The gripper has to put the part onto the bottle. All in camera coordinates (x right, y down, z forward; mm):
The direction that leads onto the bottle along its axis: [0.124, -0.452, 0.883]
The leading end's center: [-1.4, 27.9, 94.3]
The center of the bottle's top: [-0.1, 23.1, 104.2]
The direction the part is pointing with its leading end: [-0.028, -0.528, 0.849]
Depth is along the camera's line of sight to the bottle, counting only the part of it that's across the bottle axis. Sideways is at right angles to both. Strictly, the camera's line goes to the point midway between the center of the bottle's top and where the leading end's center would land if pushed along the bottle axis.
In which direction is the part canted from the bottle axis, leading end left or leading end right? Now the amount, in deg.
9° left
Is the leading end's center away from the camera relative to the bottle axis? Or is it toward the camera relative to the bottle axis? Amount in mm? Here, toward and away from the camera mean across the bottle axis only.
0 mm
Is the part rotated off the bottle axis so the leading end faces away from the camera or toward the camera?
toward
